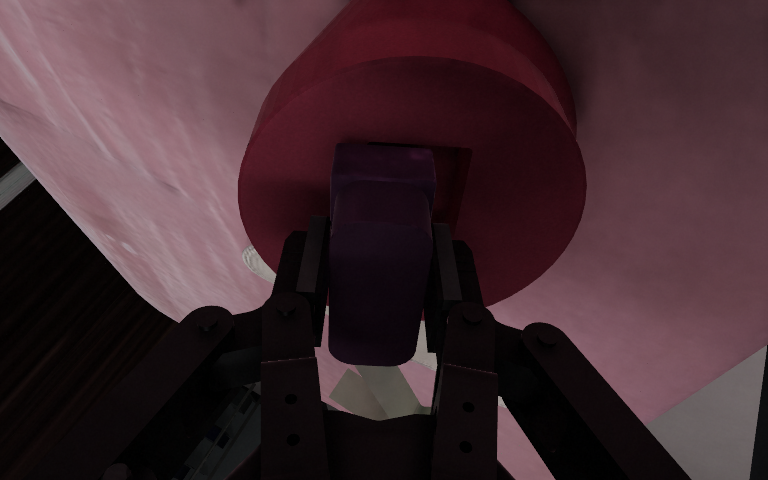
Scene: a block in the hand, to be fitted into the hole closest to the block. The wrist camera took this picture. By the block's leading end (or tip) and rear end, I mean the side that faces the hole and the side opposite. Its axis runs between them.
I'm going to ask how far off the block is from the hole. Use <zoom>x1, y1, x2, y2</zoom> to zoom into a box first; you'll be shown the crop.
<zoom>180, 100, 510, 430</zoom>
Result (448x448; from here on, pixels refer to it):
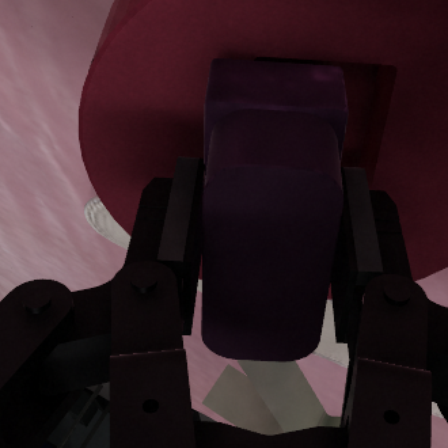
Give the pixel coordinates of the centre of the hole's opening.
[312, 162]
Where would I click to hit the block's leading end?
[268, 168]
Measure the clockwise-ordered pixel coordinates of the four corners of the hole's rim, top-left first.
[253, 56], [398, 65], [358, 245], [244, 239]
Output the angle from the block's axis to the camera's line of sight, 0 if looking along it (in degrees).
36.8°
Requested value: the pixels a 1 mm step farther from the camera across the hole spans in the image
2.7
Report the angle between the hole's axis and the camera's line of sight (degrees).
42.4°
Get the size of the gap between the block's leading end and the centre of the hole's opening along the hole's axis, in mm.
7 mm
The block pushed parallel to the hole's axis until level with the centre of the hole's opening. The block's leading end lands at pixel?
[269, 150]
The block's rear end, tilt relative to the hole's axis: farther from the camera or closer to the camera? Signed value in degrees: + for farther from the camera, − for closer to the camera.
-6.1
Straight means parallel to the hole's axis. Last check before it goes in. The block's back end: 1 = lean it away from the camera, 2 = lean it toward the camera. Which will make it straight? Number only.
1
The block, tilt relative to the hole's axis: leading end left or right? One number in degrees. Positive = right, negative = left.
-0.7
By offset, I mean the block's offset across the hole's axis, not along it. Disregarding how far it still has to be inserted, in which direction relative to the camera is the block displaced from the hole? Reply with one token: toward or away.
toward
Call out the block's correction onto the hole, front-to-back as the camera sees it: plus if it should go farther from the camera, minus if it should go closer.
+4 mm
